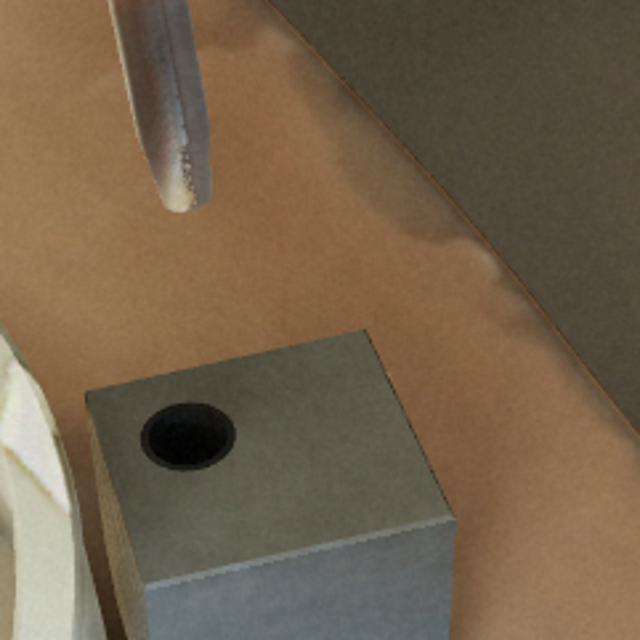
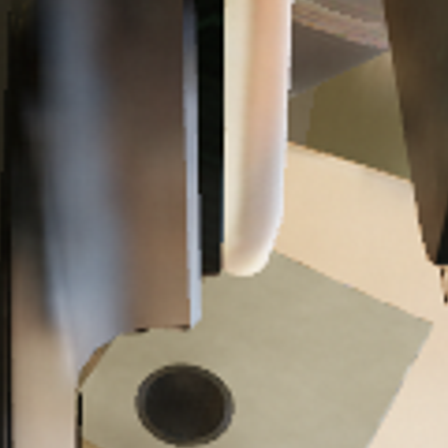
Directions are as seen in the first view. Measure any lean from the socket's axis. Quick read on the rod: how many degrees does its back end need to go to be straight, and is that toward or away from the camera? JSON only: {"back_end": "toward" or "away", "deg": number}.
{"back_end": "toward", "deg": 7}
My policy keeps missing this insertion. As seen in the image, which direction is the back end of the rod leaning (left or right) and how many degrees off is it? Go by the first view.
Left, 6 degrees
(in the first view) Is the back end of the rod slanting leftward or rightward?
It slants leftward.
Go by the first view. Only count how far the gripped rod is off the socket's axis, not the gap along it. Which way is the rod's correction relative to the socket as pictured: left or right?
Left
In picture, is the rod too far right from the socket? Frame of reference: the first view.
Yes
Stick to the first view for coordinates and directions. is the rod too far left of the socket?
no
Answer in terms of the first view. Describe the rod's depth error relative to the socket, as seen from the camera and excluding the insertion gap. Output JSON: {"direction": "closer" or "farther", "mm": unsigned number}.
{"direction": "farther", "mm": 0.9}
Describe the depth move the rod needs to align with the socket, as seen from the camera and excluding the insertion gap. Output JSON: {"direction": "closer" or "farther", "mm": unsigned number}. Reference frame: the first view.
{"direction": "closer", "mm": 0.9}
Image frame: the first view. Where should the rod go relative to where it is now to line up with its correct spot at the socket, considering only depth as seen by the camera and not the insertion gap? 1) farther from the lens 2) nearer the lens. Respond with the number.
2
